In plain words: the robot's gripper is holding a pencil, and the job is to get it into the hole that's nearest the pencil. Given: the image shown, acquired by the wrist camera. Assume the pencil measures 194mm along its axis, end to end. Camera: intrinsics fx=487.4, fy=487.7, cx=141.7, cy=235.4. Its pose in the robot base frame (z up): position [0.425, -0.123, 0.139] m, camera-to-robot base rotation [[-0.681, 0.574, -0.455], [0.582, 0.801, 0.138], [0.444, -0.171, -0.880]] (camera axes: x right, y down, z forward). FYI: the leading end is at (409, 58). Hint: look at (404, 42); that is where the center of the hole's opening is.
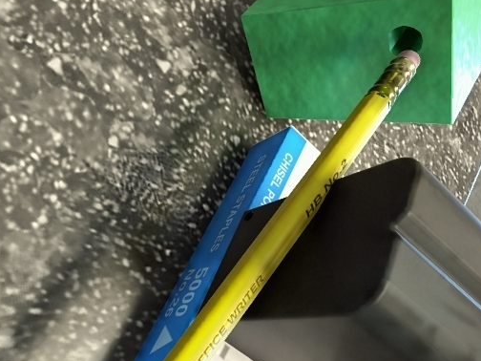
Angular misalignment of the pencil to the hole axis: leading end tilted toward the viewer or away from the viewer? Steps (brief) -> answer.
Leading end at (409, 58)
50 mm back along its center line: (321, 177)
If it were straight, that would be at (336, 170)
The difference has a component of 15.2 px away from the viewer
At about 2.95 px/mm, that's 15.2 / 2.95 = 5.2 mm
Its tail end leans asin(5.2 / 50) = 6° that way, so its leading end points toward the viewer
Answer: Toward
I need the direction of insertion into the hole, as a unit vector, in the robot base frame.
[-0.99, -0.15, 0.00]
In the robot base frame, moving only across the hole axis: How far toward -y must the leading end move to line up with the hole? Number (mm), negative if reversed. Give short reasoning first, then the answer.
Move to the right ≈ -3.8 mm, along [-0.13, 0.87, 0.47]
Move away from the viewer ≈ -0.3 mm, along [-0.07, 0.46, -0.88]
y: -3.8 × 0.87 + -0.3 × 0.46 = -3.4 mm
Answer: 3.4
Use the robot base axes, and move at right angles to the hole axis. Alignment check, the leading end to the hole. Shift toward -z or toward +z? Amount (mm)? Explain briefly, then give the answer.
Move to the right ≈ -3.8 mm, along [-0.13, 0.87, 0.47]
Move away from the viewer ≈ -0.3 mm, along [-0.07, 0.46, -0.88]
z: -3.8 × 0.47 + -0.3 × -0.88 = -1.5 mm
Answer: -z, 1.5 mm
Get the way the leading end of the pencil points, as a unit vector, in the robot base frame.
[-0.98, -0.16, 0.11]
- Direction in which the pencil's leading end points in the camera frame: [0.62, -0.71, 0.33]
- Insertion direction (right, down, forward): [0.59, -0.69, 0.43]
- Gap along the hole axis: 5.2 mm
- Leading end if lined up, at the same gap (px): (397, 51)
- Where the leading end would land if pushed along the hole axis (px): (415, 48)
